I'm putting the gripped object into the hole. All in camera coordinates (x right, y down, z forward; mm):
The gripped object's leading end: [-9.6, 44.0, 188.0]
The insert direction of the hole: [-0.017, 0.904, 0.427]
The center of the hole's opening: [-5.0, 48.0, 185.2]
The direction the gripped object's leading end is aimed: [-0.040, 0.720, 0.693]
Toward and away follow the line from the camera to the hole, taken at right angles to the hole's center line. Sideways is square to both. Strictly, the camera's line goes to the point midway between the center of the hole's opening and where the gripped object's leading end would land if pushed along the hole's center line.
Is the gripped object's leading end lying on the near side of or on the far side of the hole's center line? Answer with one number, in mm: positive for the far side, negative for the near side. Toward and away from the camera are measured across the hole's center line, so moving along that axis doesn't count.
+4.4

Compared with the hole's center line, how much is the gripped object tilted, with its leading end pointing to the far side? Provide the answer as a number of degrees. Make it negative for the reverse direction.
+18.7

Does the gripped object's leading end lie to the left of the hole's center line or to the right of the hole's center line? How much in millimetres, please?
left, 4.5 mm

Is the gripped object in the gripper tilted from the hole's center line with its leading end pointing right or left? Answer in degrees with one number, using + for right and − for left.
-0.7
